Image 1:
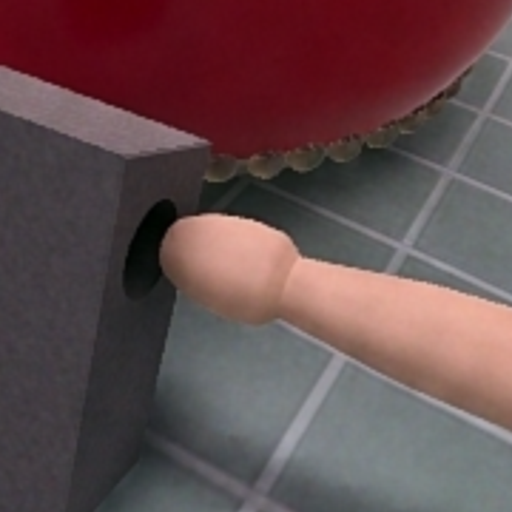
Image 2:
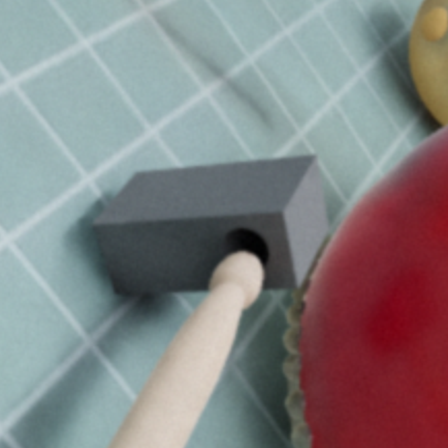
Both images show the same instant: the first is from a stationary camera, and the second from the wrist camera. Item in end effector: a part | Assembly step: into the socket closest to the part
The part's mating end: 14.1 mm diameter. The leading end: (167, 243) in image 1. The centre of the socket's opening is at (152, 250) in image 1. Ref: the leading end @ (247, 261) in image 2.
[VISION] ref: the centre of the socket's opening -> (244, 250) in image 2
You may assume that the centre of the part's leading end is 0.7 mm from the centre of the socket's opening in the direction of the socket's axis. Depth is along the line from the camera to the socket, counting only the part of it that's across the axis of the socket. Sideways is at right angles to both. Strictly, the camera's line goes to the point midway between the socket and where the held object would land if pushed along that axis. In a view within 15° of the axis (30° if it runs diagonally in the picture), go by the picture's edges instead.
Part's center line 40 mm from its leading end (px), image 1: (439, 342)
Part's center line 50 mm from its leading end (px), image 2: (192, 363)
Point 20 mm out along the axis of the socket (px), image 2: (222, 287)
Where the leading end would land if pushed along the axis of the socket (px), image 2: (248, 260)
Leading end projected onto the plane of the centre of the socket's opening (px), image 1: (163, 242)
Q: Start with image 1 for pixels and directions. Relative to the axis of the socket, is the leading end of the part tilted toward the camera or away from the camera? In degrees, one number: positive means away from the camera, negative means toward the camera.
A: 0
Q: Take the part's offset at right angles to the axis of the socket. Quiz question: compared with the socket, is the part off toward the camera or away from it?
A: Away from it
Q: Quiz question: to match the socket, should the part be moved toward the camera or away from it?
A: Toward it
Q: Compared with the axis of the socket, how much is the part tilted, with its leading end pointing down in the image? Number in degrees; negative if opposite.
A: 1
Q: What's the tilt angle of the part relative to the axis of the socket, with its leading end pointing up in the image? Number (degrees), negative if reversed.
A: -1
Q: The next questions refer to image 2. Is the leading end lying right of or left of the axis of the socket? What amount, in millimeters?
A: Right, 2.4 mm
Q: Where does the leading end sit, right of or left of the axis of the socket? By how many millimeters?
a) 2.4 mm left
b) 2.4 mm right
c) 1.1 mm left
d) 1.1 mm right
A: b
